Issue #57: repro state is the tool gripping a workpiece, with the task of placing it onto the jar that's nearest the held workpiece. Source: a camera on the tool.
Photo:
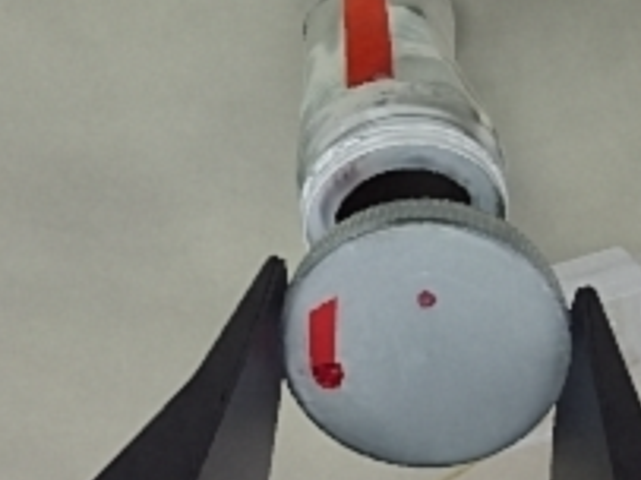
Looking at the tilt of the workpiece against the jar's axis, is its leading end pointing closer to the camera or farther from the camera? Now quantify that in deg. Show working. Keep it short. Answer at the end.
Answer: Leading end at (423, 330)
10 mm back along its center line: (421, 359)
If it were straight, that would be at (429, 371)
The difference has a component of 10.9 px closer to the camera
At about 3.5 px/mm, that's 10.9 / 3.5 = 3.1 mm
Its back end leans asin(3.1 / 10) = 18° that way, so its leading end points farther from the camera
Answer: 18° farther
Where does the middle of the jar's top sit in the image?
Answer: (405, 231)
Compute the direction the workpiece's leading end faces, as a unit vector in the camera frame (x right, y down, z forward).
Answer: [0.09, -0.50, 0.86]
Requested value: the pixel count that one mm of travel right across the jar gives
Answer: 4.5
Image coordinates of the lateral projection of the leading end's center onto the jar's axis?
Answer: (419, 329)
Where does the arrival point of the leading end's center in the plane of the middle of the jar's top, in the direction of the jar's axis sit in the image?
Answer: (409, 232)
